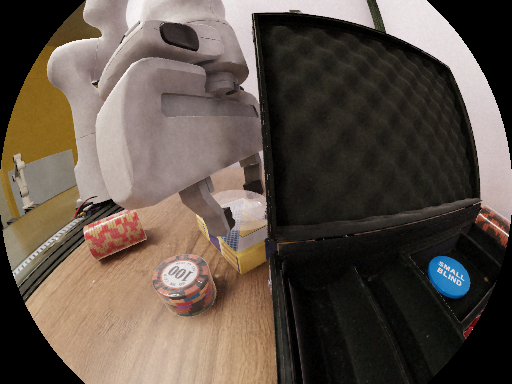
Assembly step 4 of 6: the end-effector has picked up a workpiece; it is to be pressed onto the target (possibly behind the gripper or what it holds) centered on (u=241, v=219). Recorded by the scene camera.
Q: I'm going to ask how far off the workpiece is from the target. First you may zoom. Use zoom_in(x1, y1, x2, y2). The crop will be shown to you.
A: zoom_in(170, 160, 330, 320)
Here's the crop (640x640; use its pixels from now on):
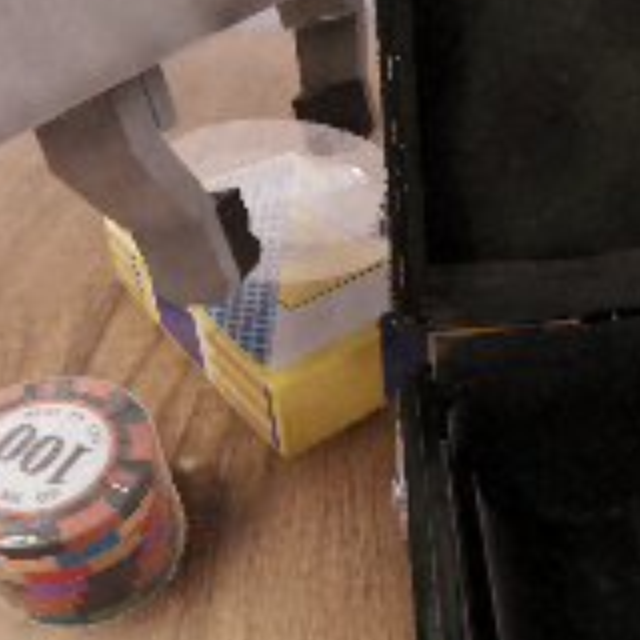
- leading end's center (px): (278, 208)
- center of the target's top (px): (285, 237)
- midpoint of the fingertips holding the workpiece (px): (294, 208)
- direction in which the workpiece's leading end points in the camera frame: [-0.10, 0.91, 0.41]
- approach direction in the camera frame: [0.07, 0.93, 0.36]
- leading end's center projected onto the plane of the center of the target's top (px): (282, 238)
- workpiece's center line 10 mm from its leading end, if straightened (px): (274, 170)
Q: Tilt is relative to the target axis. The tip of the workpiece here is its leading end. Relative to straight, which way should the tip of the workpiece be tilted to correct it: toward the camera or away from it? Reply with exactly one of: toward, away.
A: toward
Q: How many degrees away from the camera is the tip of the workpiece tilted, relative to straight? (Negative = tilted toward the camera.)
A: 5°
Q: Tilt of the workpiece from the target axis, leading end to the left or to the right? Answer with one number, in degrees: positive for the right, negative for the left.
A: -9
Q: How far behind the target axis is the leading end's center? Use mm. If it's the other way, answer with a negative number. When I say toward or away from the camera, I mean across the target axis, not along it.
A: +0.1
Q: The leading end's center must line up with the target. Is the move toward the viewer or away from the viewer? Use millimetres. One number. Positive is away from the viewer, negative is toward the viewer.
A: -0.1
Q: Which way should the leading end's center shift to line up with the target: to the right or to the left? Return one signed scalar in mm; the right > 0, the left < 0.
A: +0.9
